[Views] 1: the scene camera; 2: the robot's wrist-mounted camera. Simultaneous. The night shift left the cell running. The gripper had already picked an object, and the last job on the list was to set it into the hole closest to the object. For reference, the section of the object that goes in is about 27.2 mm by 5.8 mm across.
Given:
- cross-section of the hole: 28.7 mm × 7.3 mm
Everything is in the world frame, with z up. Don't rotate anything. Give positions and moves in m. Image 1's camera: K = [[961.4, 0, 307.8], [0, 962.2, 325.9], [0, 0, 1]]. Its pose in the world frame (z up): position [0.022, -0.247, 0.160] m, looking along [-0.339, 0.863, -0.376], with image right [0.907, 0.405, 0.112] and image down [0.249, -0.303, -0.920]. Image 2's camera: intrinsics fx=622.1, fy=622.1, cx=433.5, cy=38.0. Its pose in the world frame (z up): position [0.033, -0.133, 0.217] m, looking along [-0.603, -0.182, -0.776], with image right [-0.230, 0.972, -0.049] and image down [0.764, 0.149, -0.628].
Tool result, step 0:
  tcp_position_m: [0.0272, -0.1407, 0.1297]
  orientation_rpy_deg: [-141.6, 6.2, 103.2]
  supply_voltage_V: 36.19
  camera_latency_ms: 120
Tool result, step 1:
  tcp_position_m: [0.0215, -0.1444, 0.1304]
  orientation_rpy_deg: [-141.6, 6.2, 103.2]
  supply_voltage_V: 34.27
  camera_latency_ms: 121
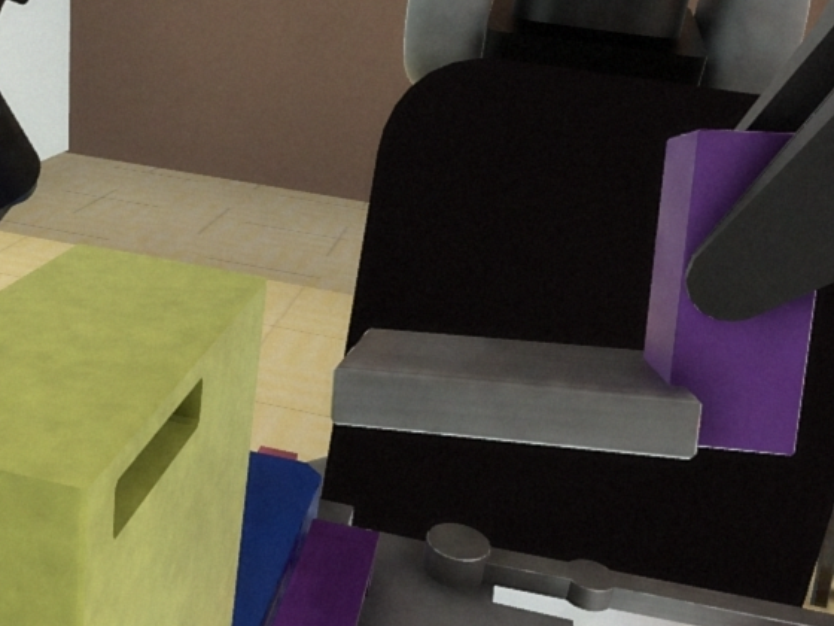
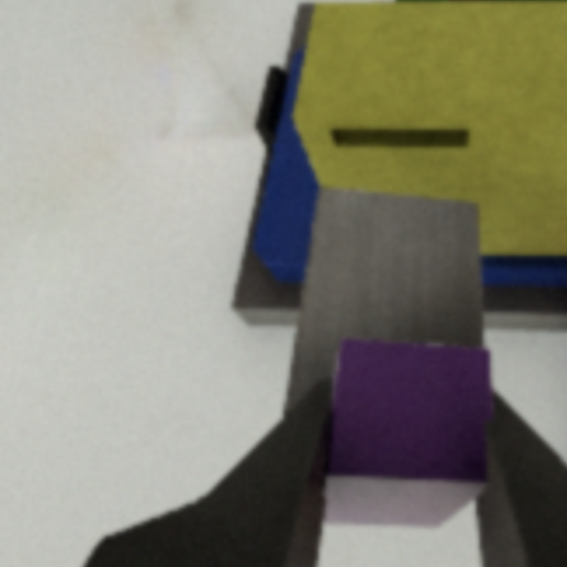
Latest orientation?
[-141.6, 6.2, 103.2]
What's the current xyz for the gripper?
[0.0215, -0.1444, 0.1304]
